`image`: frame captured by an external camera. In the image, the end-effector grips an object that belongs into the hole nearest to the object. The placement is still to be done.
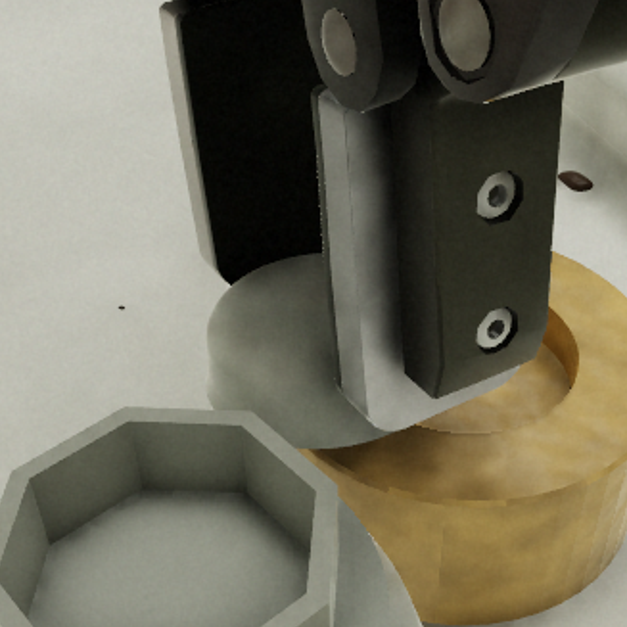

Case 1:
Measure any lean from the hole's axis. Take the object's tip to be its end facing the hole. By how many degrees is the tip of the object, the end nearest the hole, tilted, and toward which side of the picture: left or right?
3.5° to the right
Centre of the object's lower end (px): (324, 371)
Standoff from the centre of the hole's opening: 5 mm
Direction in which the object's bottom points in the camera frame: [0.08, 0.81, 0.58]
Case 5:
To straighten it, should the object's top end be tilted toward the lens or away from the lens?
Toward the lens, 7.1 degrees.
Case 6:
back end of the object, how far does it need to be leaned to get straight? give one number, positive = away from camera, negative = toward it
-7.1°
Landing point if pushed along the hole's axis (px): (324, 397)
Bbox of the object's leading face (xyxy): [206, 306, 444, 448]
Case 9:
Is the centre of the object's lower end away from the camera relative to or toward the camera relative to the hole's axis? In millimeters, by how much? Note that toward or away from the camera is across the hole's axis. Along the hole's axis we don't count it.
10 mm toward
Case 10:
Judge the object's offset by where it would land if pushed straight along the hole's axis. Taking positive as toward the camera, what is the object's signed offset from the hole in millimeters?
+10 mm
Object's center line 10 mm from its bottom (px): (318, 304)
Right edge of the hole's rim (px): (578, 352)
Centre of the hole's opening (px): (460, 348)
